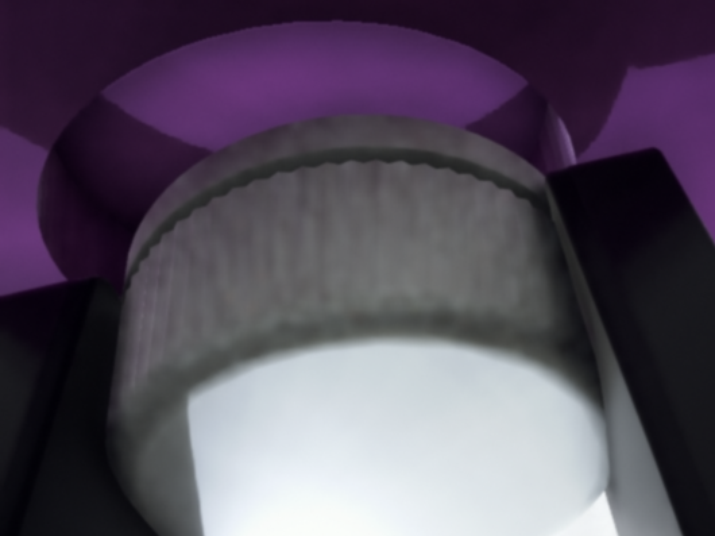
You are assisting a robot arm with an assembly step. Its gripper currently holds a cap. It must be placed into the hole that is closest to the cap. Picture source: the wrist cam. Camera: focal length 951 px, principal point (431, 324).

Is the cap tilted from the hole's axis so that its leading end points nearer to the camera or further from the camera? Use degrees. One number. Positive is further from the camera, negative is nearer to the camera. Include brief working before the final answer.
If it were straight, the cap would be seen about 57° from end-on
It's seen about 47° from end-on
Its tail end leans 57 - 47 = 10° nearer to the camera, so its leading end points further from the camera
Answer: 10

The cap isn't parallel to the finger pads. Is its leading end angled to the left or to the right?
right

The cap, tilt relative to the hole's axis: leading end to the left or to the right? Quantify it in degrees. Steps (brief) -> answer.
Leading end at (361, 298)
10 mm back along its center line: (369, 420)
If it were straight, that would be at (379, 433)
The difference has a component of 8.3 px to the left
At about 16.37 px/mm, that's 8.3 / 16.37 = 0.5 mm
Its tail end leans asin(0.5 / 10) = 3° that way, so its leading end points to the right
Answer: 3° right

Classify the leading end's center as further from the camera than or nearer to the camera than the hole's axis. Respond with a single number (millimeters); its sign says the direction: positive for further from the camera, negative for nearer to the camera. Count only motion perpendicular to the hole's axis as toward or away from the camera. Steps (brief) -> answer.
Leading end at (361, 298), hole at (319, 228)
Gap along the axis ≈ 5.7 mm
Pushed straight in, it lands at (352, 231)
Its miss has a component of 6.9 px further from the camera
Scale that way ≈ 8.65 px/mm
Offset = 6.9 / 8.65 = 0.8 mm
Answer: 0.8

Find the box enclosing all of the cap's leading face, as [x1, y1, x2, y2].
[126, 113, 585, 429]

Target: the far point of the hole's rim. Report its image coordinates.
(338, 355)

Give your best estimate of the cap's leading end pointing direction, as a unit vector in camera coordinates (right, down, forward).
[-0.10, -0.75, 0.65]
